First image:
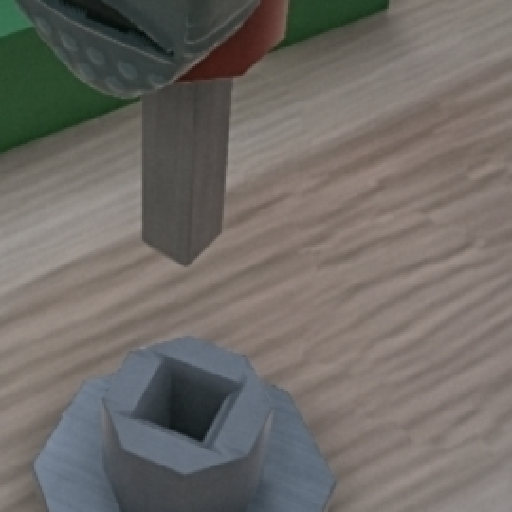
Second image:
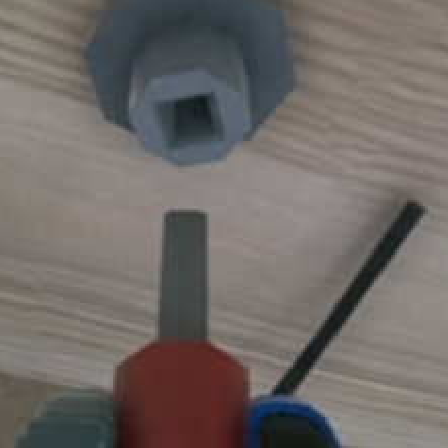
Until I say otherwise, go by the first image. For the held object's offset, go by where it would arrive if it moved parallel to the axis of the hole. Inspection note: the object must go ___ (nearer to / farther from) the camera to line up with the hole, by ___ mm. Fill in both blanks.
Nearer to, 0.9 mm
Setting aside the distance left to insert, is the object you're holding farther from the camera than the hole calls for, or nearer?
Farther
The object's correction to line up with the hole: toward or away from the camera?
Toward
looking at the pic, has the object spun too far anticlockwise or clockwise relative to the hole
clockwise
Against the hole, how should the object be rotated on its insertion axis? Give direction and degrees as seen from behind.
Anticlockwise 12°
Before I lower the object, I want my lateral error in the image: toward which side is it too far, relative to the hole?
The left.
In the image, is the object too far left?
Yes
